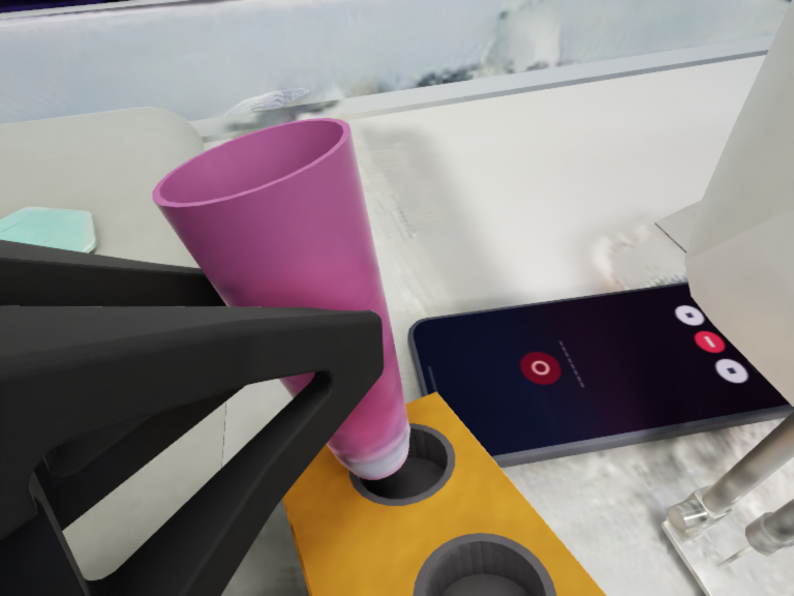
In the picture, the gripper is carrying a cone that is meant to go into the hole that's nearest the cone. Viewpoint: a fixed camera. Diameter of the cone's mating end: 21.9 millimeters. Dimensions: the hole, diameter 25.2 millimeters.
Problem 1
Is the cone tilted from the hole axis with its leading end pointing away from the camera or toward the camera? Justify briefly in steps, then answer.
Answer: Leading end at [378, 452]
50 mm back along its center line: [317, 309]
If it were straight, that would be at [342, 290]
The difference has a component of 10.7 px toward the camera
At about 2.06 px/mm, that's 10.7 / 2.06 = 5.2 mm
Its rear end leans asin(5.2 / 50) = 6° that way, so its leading end points away from the camera
=> away
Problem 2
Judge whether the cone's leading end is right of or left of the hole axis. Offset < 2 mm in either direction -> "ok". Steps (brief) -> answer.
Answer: Leading end at [378, 452], hole at [401, 461]
Gap along the axis ≈ 4.5 mm
Pushed straight in, it lands at [381, 464]
Its miss has a component of 20.9 px left
Scale that way ≈ 3.64 px/mm
Offset = 20.9 / 3.64 = 5.7 mm
=> left
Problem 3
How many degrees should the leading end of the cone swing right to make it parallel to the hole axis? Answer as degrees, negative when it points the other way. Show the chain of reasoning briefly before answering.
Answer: Leading end at [378, 452]
50 mm back along its center line: [317, 309]
If it were straight, that would be at [342, 290]
The difference has a component of 27.1 px left
At about 4.56 px/mm, that's 27.1 / 4.56 = 5.9 mm
Its rear end leans asin(5.9 / 50) = 7° that way, so its leading end points right
=> -7
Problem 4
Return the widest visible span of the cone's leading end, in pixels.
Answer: 67
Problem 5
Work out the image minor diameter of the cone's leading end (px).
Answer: 51
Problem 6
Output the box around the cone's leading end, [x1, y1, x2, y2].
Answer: [346, 426, 410, 481]
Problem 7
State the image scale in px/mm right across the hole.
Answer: 3.6
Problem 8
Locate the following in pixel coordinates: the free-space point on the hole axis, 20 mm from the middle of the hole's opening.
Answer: [390, 404]
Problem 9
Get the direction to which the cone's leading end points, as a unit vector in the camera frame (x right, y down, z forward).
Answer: [0.24, 0.79, 0.56]
